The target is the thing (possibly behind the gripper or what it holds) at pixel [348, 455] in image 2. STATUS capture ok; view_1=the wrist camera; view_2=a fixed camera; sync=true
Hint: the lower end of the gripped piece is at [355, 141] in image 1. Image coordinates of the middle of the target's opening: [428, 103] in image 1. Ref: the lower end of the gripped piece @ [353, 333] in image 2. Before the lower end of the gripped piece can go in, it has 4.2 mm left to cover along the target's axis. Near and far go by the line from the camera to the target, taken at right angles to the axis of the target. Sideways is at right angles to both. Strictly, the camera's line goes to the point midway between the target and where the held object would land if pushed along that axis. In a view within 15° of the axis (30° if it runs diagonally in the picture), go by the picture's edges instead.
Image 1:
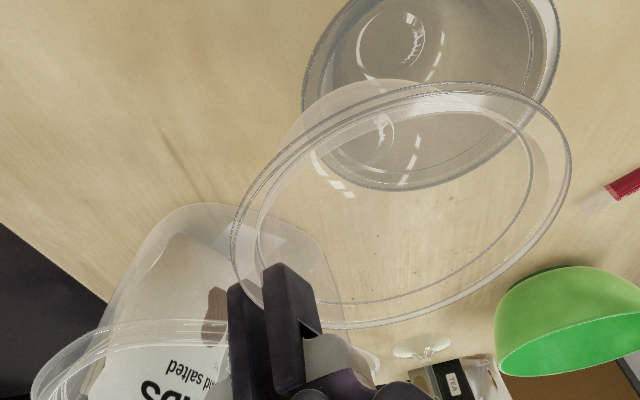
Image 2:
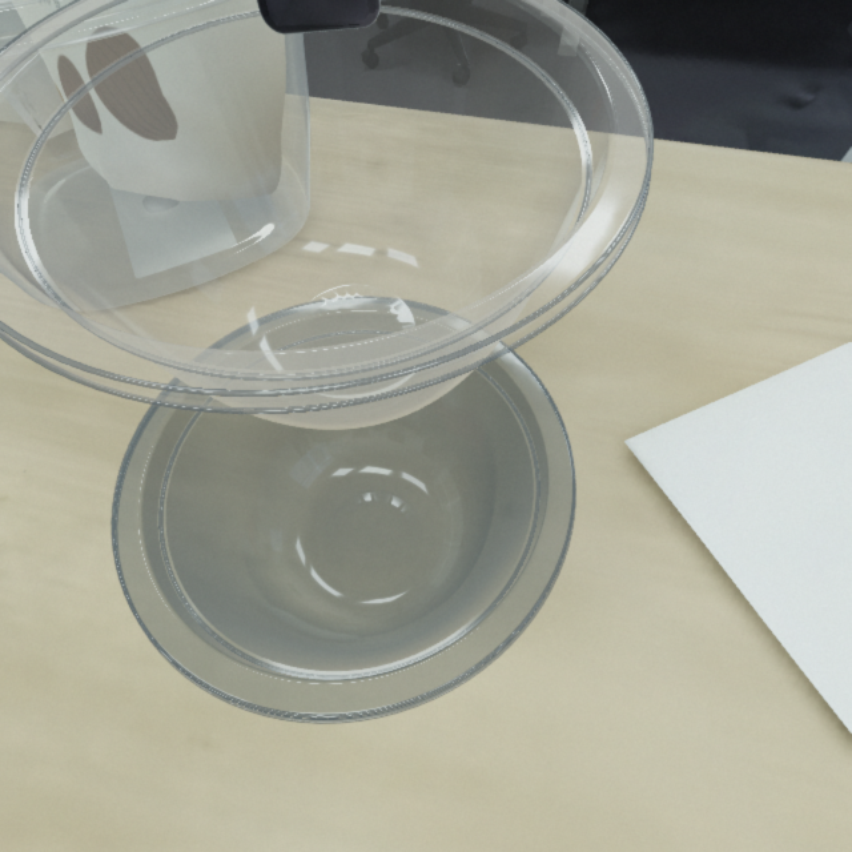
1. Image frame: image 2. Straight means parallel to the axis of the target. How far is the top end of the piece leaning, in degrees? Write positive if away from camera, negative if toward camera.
-5.4°

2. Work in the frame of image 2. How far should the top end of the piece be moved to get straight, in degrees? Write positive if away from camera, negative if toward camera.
+5.4°
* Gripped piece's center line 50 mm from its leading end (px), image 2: [308, 123]
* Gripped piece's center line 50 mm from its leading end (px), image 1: [399, 236]
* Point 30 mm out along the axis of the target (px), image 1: [457, 152]
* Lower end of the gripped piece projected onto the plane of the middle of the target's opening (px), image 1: [353, 135]
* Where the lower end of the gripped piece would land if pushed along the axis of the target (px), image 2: [355, 345]

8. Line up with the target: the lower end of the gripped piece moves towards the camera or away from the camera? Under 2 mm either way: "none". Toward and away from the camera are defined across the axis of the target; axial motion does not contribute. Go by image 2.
Towards

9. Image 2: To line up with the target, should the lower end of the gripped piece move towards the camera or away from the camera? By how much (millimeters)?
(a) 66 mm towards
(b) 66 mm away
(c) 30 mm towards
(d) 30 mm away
c
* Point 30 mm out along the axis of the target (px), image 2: [320, 366]
